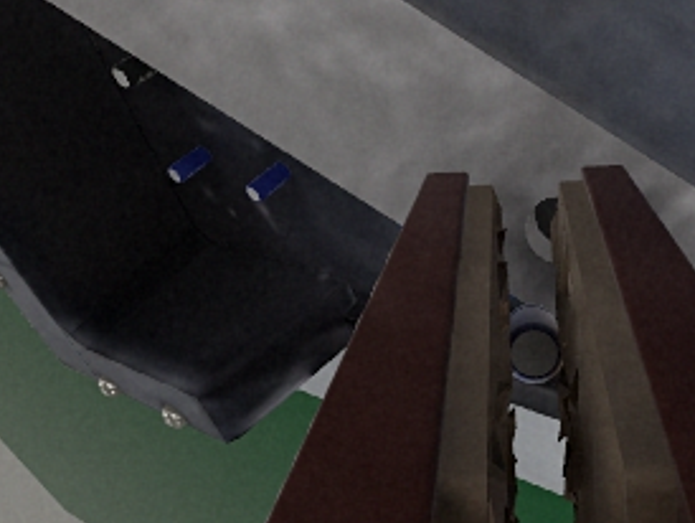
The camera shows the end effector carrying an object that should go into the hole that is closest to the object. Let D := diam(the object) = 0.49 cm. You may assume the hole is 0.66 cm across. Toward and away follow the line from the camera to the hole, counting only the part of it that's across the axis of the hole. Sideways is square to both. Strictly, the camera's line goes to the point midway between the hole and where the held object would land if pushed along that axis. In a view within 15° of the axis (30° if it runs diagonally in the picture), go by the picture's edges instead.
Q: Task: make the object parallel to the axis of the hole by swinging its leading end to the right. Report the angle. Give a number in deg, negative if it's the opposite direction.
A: 5
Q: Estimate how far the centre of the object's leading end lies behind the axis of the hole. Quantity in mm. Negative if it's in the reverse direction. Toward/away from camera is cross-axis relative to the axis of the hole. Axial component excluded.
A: 8.2
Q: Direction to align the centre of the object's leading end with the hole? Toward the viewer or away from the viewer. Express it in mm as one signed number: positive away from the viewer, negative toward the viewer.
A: -8.2
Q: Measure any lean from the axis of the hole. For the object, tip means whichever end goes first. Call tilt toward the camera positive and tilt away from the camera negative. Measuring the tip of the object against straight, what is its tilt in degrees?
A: -14°
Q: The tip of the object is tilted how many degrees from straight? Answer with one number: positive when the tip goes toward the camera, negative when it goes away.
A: -14°
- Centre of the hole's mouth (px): [559, 230]
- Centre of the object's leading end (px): [531, 329]
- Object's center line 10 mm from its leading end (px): [533, 351]
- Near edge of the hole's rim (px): [572, 198]
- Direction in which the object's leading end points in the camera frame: [-0.02, -0.06, 1.00]
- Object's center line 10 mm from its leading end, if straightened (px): [513, 374]
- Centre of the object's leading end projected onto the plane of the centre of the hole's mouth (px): [539, 308]
